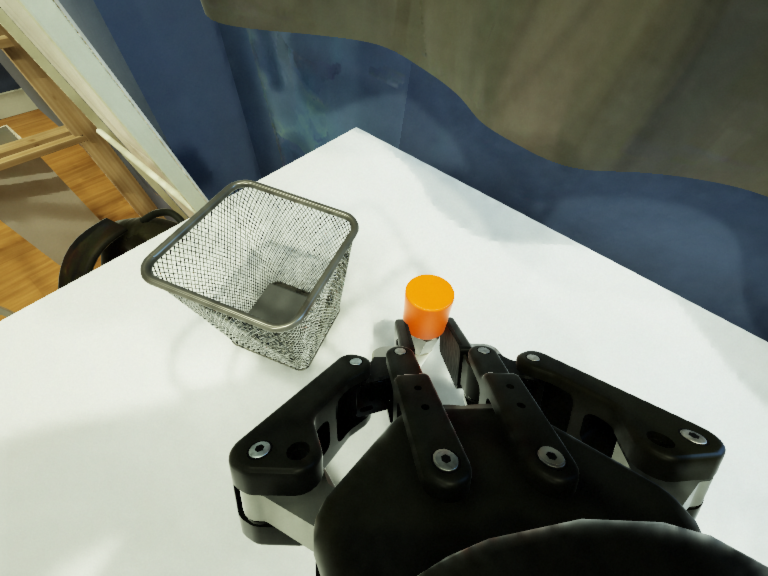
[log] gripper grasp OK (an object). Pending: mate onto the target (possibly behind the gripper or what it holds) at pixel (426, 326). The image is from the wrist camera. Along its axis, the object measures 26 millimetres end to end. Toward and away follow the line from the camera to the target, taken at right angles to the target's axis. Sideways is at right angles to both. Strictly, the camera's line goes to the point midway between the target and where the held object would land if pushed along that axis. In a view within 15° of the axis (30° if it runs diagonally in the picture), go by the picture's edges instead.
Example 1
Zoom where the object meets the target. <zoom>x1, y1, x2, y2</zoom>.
<zoom>370, 270, 470, 370</zoom>
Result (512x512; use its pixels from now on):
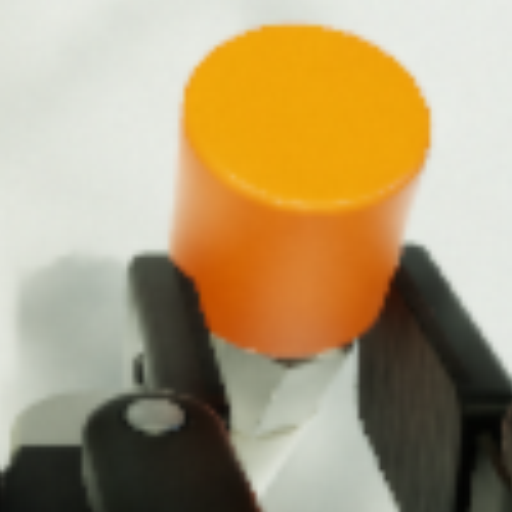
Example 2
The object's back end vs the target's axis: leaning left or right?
left
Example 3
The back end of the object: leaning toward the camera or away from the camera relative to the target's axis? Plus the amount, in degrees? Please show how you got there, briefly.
If it were straight, the object would be seen about 30° from end-on
It's seen about 36° from end-on
Its back end leans 36 - 30 = 6° away from the camera, so its bottom points toward the camera
Final answer: away, 6°
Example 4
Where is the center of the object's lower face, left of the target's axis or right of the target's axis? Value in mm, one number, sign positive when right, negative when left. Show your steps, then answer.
Bottom at (278, 266), target at (290, 288)
Gap along the axis ≈ 4.9 mm
Pushed straight on, it lands at (269, 285)
Its miss has a component of 20.4 px left
Scale that way ≈ 9.03 px/mm
Offset = 20.4 / 9.03 = 2.3 mm
Final answer: -2.3
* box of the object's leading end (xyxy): [167, 179, 389, 361]
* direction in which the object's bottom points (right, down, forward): [0.00, 0.66, 0.75]
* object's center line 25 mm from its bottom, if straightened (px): (332, 148)
